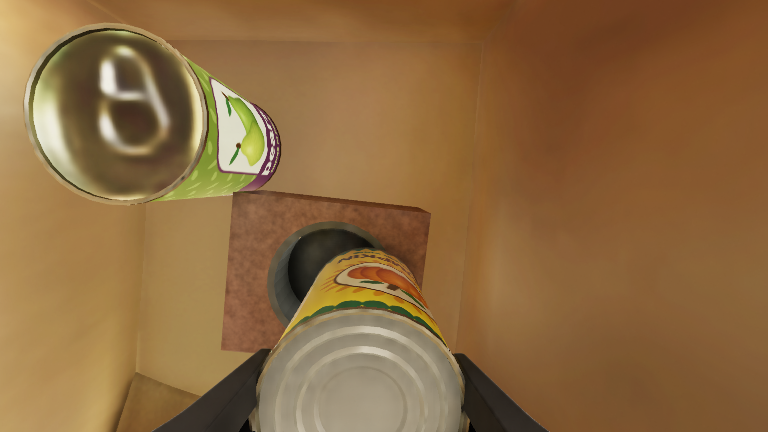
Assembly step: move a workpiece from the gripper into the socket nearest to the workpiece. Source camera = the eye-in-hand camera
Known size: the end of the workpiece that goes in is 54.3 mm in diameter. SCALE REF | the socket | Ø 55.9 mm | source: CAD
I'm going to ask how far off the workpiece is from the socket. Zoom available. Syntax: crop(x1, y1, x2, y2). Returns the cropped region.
crop(240, 122, 550, 432)
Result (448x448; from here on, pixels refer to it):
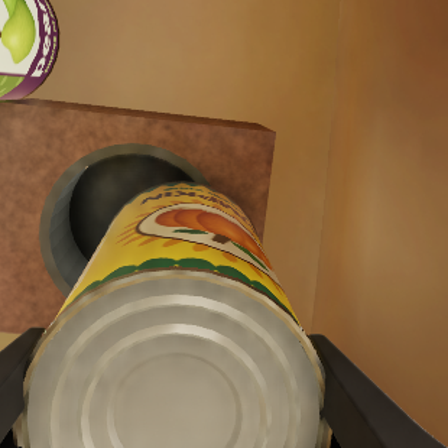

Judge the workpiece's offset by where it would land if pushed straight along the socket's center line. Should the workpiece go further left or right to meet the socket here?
left

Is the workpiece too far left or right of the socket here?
right

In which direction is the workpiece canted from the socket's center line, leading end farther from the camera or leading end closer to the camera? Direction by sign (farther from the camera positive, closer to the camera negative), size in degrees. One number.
+0.4

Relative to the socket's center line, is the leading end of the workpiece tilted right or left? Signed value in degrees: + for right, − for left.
+0.2

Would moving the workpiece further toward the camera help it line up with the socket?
Yes

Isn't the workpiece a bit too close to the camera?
No
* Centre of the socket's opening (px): (132, 235)
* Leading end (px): (181, 259)
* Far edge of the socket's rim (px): (117, 313)
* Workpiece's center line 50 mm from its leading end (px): (178, 324)
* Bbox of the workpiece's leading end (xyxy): [101, 180, 261, 336]
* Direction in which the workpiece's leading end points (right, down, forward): [-0.04, -0.08, 1.00]
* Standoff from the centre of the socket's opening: 0.9 mm
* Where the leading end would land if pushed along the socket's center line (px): (181, 258)
